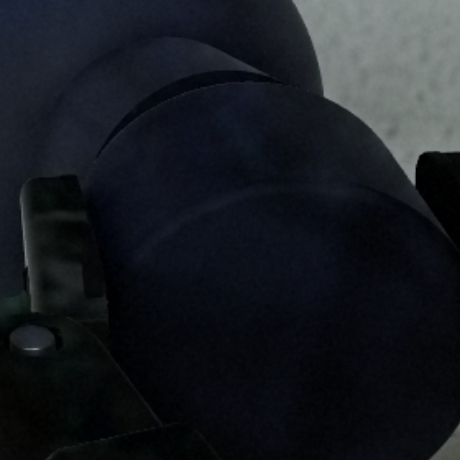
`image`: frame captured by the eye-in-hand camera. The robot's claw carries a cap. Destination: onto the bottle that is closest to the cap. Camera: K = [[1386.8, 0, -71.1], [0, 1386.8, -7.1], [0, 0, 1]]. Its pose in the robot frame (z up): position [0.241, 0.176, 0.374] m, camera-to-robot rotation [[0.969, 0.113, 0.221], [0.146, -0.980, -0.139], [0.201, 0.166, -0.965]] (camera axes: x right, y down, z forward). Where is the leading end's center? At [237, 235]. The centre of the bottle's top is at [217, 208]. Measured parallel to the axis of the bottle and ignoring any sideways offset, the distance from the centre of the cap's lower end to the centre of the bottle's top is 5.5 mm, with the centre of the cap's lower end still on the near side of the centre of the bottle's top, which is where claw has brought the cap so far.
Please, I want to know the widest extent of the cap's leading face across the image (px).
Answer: 343
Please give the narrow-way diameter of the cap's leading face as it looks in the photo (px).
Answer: 298
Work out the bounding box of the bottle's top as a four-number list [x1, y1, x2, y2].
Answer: [82, 69, 347, 342]
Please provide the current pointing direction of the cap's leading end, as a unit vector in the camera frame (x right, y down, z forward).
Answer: [0.01, -0.32, 0.95]
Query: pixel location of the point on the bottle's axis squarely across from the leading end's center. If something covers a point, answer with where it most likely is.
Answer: [235, 222]
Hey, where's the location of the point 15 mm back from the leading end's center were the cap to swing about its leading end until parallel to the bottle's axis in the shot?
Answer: [291, 279]
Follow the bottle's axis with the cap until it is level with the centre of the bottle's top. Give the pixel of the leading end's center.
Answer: [219, 221]
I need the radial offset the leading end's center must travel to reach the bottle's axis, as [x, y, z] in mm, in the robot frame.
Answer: [-0.6, 1.7, 0.0]
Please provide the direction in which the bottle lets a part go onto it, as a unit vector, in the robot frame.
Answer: [0.00, 0.00, -1.00]
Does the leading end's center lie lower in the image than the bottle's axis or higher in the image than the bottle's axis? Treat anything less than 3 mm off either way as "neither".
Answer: neither
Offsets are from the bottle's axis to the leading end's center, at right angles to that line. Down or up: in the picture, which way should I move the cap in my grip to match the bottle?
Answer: up
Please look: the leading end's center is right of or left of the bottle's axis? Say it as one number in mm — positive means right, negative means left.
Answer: +0.4
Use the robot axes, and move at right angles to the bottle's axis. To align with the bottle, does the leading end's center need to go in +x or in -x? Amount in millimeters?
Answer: 0.6 mm -x
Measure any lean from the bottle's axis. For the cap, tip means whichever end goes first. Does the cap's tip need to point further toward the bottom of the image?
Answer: Yes
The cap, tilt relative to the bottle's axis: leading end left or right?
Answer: Right
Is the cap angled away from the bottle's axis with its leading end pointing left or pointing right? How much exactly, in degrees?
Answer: 12° right
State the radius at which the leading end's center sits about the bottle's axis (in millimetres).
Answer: 1.8
